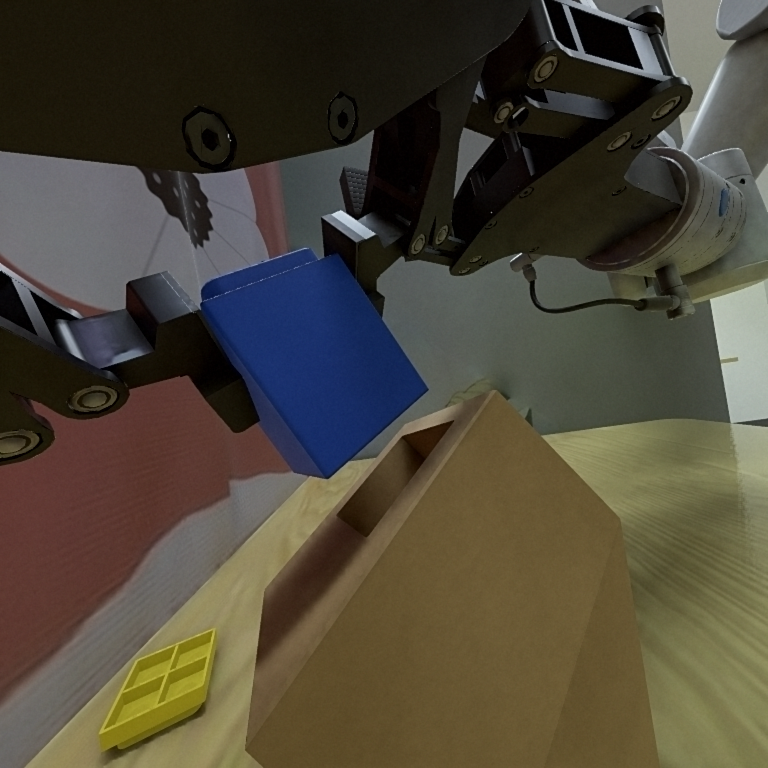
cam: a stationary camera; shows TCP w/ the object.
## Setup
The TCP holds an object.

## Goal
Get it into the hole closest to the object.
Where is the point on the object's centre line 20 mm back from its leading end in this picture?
(312,370)
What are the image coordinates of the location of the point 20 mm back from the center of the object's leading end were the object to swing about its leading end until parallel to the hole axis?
(302,379)
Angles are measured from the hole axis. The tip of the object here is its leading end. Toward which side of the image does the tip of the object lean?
Left
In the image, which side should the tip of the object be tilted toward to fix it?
Right
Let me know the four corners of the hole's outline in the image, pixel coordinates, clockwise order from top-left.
(402,435), (455,419), (366,538), (335,515)
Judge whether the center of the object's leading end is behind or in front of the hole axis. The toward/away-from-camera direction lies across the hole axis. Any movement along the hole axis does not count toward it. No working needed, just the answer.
in front
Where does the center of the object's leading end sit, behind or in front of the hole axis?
in front
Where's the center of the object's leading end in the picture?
(357,434)
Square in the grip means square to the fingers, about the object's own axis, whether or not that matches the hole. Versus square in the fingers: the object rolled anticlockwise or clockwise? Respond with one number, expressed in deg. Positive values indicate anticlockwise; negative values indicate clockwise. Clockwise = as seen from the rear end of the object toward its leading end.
5.1
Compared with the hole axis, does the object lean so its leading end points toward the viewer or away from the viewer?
away
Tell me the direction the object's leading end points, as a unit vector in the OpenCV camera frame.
[0.56, 0.82, 0.09]
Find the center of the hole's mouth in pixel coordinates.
(389,472)
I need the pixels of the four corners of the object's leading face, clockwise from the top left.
(293,473), (372,409), (430,388), (328,480)
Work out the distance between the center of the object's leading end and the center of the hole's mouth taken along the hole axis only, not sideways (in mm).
14 mm
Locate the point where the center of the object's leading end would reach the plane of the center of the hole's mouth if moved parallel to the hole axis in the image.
(395,472)
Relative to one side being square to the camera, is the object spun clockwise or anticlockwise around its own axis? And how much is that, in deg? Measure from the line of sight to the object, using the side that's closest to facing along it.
anticlockwise, 21.0 degrees
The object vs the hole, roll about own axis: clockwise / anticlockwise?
anticlockwise
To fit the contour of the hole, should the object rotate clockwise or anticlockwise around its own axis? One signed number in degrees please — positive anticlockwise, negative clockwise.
-4.6
